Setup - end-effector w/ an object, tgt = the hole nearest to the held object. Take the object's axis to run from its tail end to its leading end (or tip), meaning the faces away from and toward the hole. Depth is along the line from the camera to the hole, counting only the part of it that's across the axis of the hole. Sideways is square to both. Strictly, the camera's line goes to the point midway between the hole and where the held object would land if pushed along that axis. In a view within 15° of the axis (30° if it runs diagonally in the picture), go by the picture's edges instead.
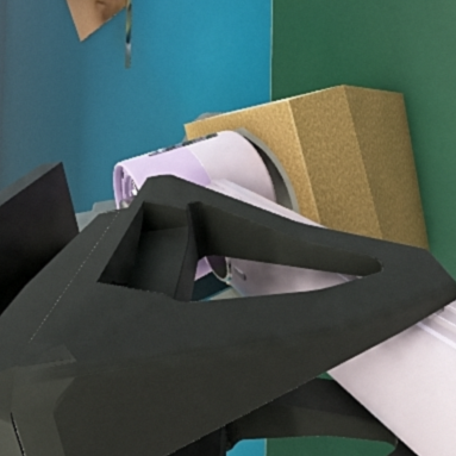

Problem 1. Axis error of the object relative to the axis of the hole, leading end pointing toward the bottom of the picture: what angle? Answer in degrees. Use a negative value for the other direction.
1
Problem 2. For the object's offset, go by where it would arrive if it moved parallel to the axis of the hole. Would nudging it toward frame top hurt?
Yes
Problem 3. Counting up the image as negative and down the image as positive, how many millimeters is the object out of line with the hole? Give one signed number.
-8.0 mm
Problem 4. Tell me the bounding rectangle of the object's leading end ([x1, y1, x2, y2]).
[213, 130, 278, 240]
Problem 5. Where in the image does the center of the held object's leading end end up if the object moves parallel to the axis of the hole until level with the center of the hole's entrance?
[248, 182]
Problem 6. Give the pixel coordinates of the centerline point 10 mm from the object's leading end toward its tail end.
[226, 191]
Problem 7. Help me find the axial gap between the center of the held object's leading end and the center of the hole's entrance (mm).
4.4
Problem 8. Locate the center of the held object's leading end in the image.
[242, 185]
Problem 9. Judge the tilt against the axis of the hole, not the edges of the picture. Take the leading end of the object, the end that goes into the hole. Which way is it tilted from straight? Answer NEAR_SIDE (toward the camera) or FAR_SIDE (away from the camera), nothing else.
NEAR_SIDE
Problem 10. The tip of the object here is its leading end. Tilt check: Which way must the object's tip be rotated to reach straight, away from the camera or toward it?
The tip must be rotated 2° away from the camera.
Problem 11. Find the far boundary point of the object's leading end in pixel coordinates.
[220, 195]
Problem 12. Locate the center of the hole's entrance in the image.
[251, 196]
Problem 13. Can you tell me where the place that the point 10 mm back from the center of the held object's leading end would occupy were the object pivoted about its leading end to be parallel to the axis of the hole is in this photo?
[227, 191]
